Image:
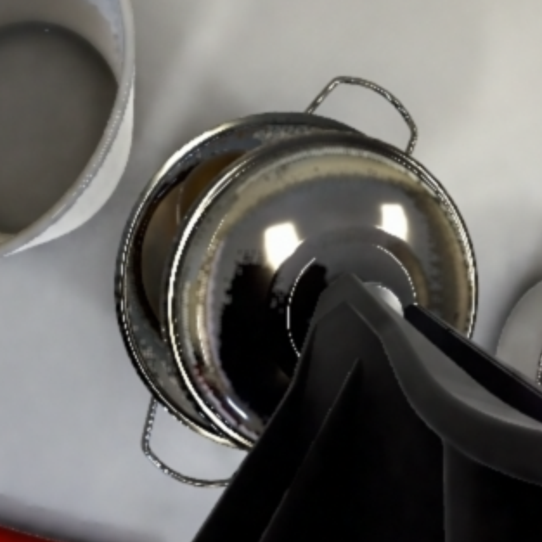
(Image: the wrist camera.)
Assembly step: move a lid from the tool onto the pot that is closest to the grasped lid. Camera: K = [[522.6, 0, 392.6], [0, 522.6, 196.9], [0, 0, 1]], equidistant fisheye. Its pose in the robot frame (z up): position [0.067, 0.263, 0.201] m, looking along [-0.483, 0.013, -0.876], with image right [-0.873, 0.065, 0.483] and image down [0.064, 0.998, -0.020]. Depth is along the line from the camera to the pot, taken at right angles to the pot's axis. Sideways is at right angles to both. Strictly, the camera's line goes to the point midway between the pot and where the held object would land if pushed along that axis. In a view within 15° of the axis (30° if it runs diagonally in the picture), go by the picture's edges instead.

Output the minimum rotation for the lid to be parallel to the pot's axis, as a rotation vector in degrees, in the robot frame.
[0, 0, 0]
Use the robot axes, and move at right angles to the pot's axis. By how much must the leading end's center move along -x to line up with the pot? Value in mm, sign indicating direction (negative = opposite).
-10.8
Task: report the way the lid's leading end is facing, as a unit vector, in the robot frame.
[-0.01, 0.00, -1.00]
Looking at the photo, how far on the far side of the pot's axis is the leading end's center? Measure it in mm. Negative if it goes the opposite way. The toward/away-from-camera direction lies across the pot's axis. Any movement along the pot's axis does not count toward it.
12.1
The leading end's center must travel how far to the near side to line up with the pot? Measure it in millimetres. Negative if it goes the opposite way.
12.1
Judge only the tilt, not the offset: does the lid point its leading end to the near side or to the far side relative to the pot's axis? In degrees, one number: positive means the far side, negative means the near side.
0
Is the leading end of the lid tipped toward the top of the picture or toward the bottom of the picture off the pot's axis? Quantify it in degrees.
0°
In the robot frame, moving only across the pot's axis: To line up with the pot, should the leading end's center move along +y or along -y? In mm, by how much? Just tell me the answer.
5.6 mm -y
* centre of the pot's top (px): [295, 290]
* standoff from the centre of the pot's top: 2.8 mm
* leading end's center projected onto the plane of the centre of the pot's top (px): [333, 304]
